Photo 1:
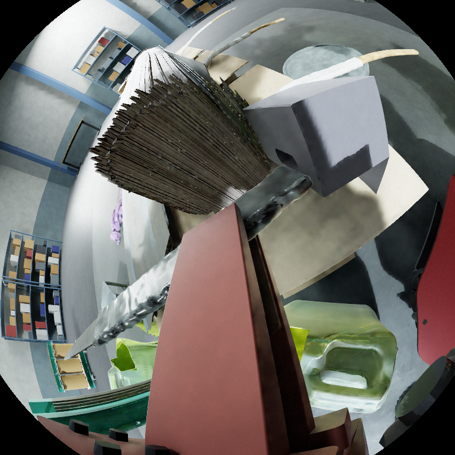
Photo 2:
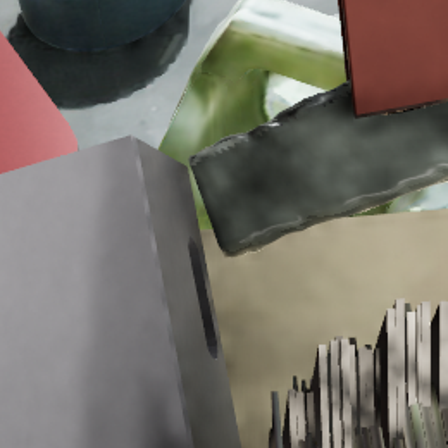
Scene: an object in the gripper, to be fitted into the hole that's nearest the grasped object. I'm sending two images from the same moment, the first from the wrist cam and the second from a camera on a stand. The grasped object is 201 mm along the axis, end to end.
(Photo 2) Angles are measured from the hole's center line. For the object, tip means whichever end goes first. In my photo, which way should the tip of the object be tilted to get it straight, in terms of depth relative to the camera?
Away from the camera

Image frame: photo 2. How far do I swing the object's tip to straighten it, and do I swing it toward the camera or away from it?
5°, away from the camera

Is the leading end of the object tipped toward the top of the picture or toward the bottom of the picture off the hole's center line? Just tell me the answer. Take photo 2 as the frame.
Down

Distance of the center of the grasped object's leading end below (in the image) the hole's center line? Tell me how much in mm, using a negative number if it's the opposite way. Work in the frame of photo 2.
-17

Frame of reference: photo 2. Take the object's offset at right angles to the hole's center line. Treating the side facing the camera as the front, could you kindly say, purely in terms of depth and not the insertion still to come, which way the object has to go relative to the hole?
Toward the front

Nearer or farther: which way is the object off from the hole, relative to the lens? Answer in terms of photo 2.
Farther
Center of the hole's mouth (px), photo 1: [286, 159]
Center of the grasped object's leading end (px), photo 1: [297, 174]
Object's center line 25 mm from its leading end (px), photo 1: [250, 211]
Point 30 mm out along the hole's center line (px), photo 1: [233, 189]
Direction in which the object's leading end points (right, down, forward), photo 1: [0.79, -0.62, -0.06]
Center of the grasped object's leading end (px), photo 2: [204, 208]
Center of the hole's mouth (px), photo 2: [203, 297]
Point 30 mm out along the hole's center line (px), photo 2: [383, 265]
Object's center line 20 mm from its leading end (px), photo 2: [315, 165]
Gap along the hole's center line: 3 mm
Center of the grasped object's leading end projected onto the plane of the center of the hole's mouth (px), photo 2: [187, 212]
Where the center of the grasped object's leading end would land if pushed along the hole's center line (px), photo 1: [303, 170]
